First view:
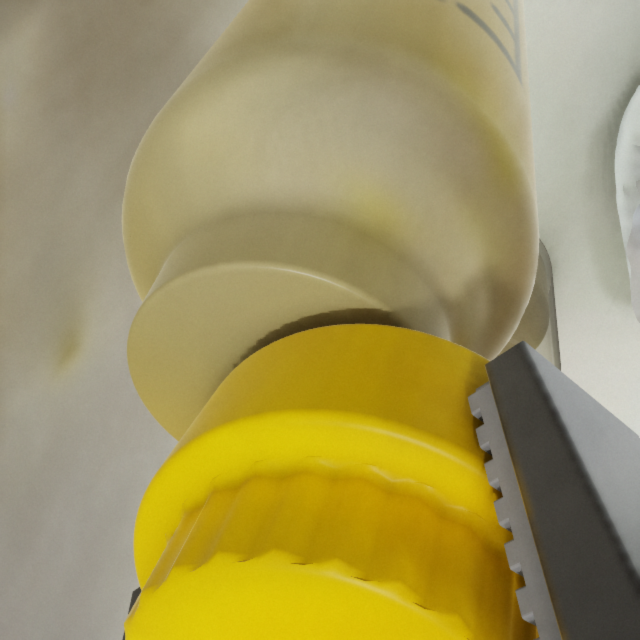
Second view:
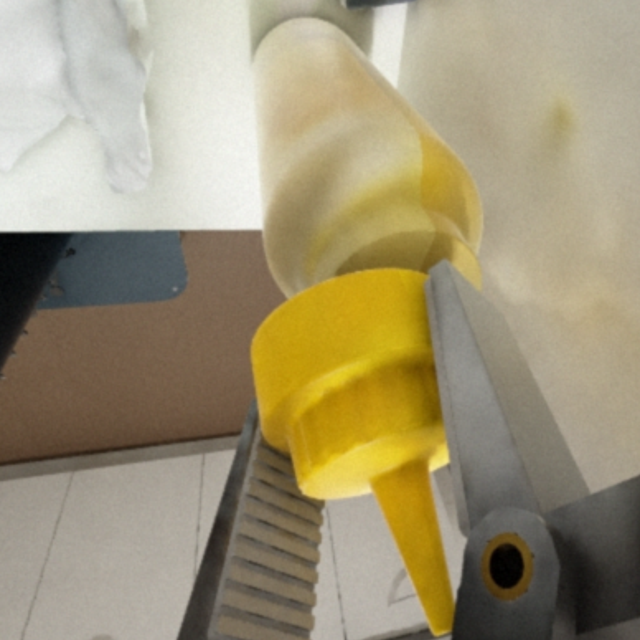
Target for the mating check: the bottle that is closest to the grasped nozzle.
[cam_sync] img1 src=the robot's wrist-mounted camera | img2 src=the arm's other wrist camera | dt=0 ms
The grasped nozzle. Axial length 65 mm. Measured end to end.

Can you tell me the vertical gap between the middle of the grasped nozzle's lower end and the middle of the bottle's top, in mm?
13
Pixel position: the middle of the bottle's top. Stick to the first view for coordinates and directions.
(280, 396)
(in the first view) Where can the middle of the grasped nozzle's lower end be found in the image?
(380, 495)
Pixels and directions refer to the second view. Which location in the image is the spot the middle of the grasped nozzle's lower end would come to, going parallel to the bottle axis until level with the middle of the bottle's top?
(347, 303)
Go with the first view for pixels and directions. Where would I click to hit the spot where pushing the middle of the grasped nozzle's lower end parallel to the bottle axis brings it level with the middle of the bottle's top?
(390, 422)
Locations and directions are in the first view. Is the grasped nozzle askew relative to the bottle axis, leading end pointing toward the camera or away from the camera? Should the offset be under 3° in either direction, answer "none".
away
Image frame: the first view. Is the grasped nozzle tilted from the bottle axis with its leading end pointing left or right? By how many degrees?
6° right
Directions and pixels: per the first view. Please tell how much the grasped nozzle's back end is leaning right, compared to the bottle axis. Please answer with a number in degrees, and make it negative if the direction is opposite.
-6
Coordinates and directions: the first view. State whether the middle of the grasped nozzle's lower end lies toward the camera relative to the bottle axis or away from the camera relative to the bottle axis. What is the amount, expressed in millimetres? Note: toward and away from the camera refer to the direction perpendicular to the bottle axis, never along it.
0 mm
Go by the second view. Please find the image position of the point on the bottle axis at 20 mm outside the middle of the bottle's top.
(425, 351)
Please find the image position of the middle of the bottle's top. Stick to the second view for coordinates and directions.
(404, 303)
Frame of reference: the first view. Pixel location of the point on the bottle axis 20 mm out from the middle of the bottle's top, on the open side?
(246, 506)
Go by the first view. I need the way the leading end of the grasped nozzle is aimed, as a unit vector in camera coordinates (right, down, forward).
[0.26, -0.44, 0.86]
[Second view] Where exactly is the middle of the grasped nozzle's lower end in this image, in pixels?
(356, 335)
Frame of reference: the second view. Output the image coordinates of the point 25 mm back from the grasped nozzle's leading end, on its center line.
(384, 425)
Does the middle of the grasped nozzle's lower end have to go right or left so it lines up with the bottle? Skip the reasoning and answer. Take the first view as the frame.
left
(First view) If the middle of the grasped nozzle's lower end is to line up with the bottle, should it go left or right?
left
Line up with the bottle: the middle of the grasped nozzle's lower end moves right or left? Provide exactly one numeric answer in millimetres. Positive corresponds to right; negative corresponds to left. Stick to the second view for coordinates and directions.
+16
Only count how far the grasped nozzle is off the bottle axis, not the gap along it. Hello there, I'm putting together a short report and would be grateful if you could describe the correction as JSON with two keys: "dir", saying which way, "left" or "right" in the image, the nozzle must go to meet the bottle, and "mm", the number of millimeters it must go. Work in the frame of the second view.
{"dir": "right", "mm": 16}
